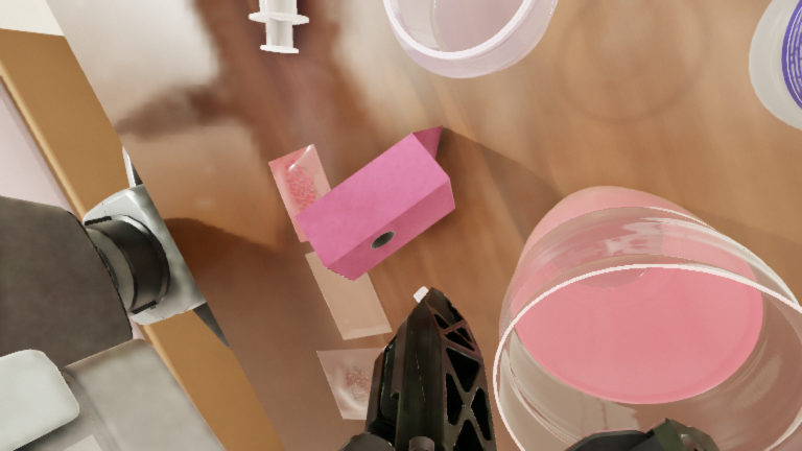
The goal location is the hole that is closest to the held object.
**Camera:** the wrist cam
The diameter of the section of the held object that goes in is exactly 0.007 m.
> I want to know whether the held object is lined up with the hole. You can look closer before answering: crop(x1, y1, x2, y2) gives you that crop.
crop(340, 210, 450, 320)
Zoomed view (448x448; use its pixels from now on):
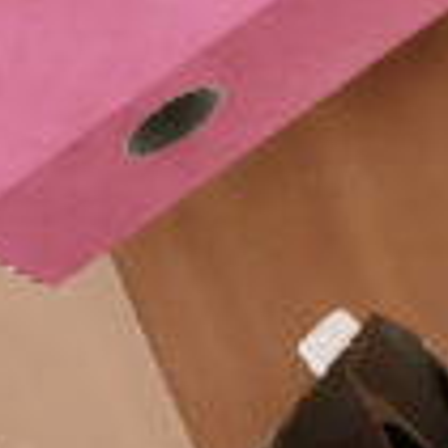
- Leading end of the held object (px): (318, 327)
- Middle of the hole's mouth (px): (173, 122)
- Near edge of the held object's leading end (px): (319, 327)
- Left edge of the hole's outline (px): (128, 153)
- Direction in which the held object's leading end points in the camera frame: [-0.68, -0.72, 0.15]
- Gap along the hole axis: 0.025 m
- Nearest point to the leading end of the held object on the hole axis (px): (310, 320)
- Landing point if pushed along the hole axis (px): (184, 134)
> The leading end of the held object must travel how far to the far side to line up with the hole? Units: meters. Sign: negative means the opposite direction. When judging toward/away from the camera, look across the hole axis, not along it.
-0.005
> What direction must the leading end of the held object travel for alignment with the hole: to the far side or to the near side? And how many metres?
Near side, 0.005 m
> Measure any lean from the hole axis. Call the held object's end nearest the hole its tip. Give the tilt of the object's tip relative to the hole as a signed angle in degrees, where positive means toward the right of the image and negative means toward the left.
-8°
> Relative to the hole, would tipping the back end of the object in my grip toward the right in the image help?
No
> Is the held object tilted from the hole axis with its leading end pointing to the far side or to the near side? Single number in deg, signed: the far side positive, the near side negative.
-12
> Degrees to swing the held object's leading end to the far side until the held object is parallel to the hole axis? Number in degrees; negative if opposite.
12
